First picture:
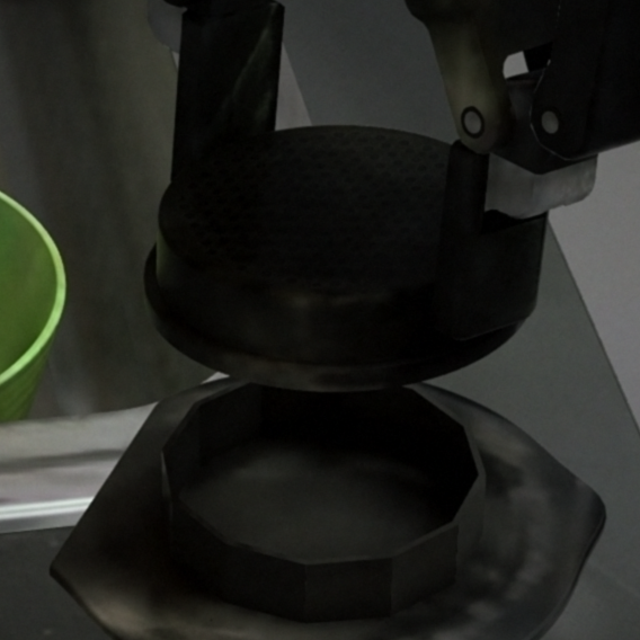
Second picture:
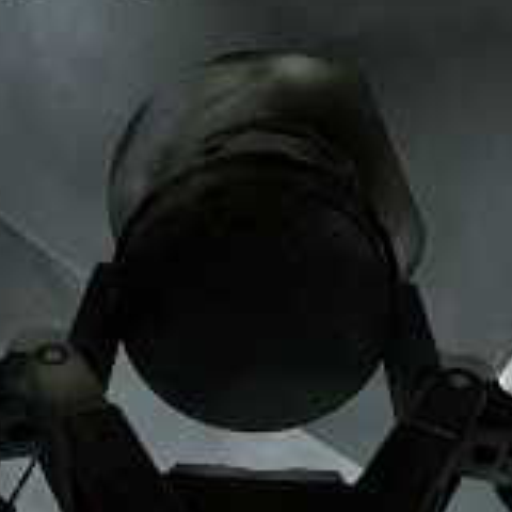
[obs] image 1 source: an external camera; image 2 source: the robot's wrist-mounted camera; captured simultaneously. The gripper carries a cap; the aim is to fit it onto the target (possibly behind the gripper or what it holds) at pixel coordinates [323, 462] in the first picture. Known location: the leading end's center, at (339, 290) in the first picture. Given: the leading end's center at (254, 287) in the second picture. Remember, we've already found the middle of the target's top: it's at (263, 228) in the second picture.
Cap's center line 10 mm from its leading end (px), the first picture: (338, 244)
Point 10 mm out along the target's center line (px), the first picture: (325, 421)
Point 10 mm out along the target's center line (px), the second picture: (260, 238)
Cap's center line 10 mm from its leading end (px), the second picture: (254, 304)
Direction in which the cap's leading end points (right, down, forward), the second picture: [-0.06, -0.22, 0.97]
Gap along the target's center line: 38.7 mm
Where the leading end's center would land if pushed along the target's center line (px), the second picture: (265, 240)
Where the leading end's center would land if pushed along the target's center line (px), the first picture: (334, 452)
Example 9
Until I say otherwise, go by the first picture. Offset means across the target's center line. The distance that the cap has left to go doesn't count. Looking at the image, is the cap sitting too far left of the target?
No
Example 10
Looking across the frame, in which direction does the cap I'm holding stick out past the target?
To the right.
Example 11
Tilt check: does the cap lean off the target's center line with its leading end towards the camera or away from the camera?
Towards
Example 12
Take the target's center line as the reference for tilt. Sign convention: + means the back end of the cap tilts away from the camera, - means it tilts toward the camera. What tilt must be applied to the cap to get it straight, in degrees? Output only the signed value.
-4
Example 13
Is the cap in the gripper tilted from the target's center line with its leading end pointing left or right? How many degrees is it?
2 degrees right
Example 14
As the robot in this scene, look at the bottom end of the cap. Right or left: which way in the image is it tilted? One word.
right
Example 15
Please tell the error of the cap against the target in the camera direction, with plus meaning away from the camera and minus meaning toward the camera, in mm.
+3.3 mm
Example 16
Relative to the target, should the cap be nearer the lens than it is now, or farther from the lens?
Nearer
